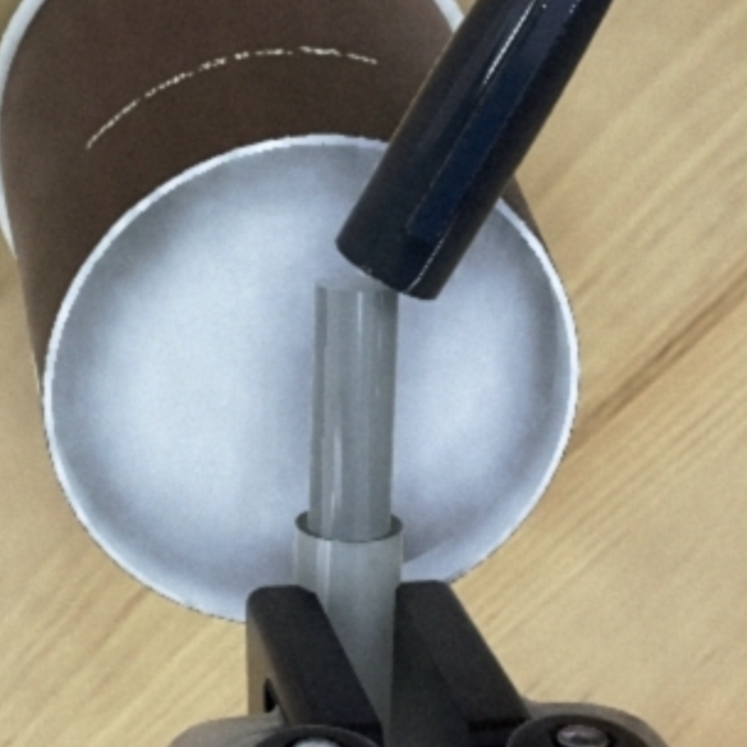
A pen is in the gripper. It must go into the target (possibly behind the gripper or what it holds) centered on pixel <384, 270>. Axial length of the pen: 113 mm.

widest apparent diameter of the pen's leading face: 85 px
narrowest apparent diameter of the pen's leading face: 16 px
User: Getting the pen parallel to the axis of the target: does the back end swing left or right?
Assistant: left
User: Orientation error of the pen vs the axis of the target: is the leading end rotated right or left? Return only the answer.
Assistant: left
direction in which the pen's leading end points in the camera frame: [0.01, -0.97, -0.25]
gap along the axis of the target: 0.26 cm
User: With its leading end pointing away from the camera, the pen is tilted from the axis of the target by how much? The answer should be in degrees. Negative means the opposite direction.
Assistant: 1
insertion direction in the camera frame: [0.46, -0.82, -0.34]
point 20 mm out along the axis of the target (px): (292, 425)
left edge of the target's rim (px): (341, 245)
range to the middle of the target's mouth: 16.2 cm
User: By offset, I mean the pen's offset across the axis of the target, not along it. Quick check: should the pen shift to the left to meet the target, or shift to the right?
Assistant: It should shift to the right.
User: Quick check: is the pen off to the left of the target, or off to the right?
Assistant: It's off to the left.
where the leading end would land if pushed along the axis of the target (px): (369, 262)
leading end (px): (356, 283)
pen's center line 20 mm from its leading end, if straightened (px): (265, 437)
